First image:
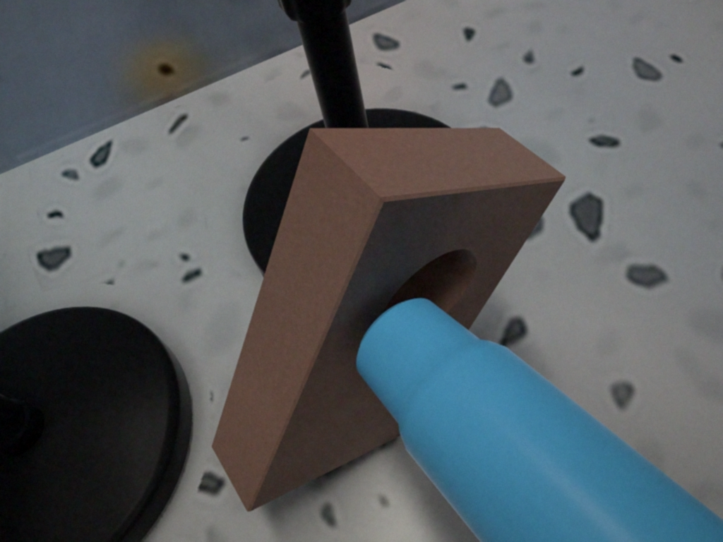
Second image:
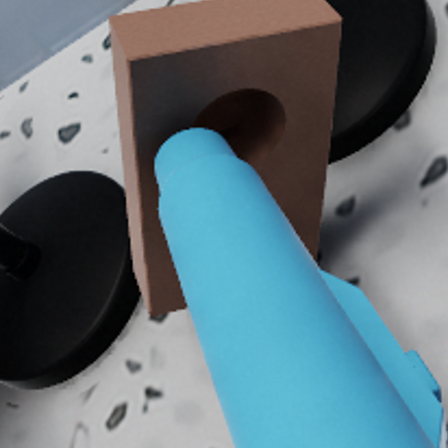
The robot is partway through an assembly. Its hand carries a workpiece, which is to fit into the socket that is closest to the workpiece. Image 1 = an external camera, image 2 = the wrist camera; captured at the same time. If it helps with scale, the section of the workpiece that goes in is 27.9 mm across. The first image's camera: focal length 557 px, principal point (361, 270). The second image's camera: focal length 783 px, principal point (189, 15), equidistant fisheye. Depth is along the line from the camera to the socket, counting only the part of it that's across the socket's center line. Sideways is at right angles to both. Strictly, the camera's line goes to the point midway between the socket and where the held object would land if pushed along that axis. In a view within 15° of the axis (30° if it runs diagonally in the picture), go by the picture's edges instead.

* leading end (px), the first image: (393, 335)
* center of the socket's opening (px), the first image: (428, 298)
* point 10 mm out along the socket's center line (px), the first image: (455, 326)
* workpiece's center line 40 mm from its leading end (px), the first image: (529, 470)
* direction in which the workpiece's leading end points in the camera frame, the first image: [-0.58, -0.54, 0.61]
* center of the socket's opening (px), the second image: (238, 131)
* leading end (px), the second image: (191, 159)
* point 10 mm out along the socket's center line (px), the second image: (249, 151)
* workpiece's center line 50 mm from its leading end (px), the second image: (241, 265)
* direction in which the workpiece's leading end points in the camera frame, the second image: [-0.24, -0.35, 0.90]
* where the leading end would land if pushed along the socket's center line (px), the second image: (185, 147)
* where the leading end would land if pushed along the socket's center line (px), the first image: (378, 317)

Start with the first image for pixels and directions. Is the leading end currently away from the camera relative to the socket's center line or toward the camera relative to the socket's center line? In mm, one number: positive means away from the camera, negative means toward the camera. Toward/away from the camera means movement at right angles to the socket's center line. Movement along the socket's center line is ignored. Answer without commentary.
-11.3

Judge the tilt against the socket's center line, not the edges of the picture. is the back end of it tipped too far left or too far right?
right

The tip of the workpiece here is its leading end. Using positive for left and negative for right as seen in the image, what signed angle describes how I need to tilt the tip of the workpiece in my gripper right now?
-4°

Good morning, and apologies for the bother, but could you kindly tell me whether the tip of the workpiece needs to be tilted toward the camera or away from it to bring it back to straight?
Toward

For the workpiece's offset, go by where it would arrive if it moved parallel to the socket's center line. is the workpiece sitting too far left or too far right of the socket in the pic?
too far left
